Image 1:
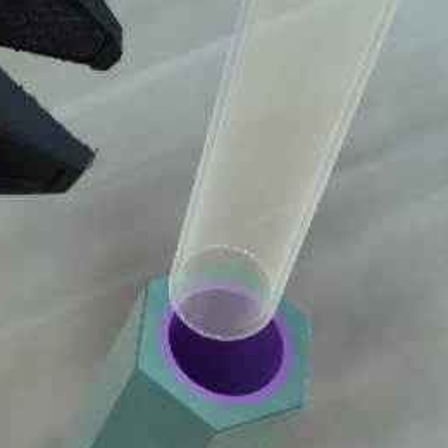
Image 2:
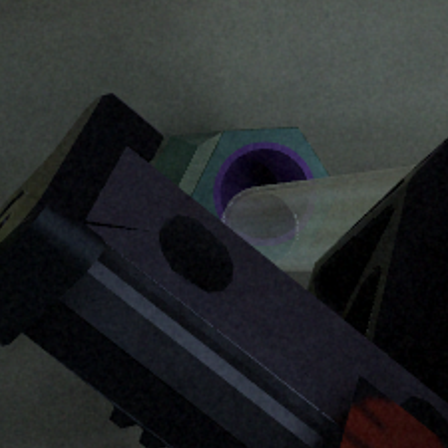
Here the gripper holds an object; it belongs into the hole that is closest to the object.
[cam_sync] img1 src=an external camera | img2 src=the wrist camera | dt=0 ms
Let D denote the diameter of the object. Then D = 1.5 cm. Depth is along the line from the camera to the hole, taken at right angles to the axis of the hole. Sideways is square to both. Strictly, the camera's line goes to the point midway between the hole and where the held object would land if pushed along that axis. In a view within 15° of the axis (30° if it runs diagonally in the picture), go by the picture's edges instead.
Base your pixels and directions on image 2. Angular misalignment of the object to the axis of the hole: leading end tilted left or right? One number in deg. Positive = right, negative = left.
-10
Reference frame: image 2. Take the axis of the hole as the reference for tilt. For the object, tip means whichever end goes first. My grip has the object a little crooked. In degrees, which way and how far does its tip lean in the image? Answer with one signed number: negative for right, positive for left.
10°
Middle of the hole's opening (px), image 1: (226, 341)
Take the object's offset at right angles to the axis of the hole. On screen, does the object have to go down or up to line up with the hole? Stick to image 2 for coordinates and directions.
Up
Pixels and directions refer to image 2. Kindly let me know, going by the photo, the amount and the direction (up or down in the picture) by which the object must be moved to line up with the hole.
Up, 6 mm
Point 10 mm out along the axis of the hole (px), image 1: (249, 306)
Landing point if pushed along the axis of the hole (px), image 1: (218, 300)
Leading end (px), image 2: (260, 228)
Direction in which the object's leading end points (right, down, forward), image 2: [-0.28, 0.15, 0.95]
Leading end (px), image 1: (223, 291)
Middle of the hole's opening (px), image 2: (265, 193)
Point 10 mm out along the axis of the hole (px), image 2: (271, 192)
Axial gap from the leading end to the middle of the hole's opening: 3 mm
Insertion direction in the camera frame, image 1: [-0.39, 0.51, 0.77]
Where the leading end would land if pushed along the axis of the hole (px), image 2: (258, 228)
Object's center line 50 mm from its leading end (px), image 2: (355, 222)
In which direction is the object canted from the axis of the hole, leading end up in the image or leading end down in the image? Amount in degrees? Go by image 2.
Down, 1°
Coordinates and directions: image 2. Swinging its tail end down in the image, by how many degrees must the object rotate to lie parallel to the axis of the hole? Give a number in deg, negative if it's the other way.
1
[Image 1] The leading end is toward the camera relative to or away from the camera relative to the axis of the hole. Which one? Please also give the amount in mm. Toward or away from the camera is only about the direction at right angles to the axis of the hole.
Away, 5 mm
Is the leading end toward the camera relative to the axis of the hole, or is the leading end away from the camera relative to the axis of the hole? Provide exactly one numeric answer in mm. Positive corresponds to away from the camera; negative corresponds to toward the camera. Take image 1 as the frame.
5
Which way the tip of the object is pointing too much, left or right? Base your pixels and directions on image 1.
It points too much to the right.
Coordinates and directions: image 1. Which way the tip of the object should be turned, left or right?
It should be turned to the left.
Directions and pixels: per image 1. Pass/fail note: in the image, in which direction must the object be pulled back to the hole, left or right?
Right
